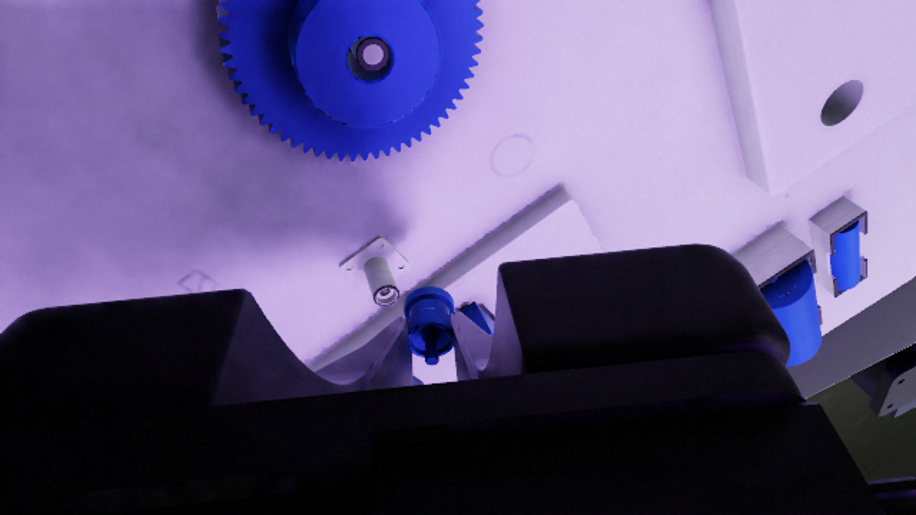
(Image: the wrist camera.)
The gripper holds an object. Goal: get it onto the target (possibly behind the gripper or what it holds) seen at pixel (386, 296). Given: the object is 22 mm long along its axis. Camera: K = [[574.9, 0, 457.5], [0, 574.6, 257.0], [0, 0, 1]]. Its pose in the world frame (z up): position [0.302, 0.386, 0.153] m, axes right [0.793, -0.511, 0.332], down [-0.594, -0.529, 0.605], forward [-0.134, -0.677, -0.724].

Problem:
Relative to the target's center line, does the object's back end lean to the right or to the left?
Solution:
Left
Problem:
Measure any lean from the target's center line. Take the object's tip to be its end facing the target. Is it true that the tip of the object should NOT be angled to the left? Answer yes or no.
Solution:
no
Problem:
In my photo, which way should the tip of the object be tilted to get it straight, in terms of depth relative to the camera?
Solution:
Toward the camera
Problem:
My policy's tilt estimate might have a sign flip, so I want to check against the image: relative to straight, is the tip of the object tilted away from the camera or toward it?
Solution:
The tip is tilted away from the camera.
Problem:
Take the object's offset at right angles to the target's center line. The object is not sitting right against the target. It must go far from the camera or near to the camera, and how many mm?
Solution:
Far from the camera, by 3 mm.
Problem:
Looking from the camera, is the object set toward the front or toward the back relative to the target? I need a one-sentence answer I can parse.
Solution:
It is set toward the front.
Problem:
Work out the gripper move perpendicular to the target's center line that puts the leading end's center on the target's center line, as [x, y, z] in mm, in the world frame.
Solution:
[-11.4, 0.5, 0.0]
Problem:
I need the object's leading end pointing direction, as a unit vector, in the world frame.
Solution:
[0.19, -0.18, -0.96]
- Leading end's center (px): (428, 304)
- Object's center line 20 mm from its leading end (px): (431, 354)
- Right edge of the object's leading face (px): (453, 298)
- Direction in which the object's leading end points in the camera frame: [-0.07, -0.60, 0.80]
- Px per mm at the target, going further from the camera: 2.3
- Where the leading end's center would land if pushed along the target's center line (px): (416, 275)
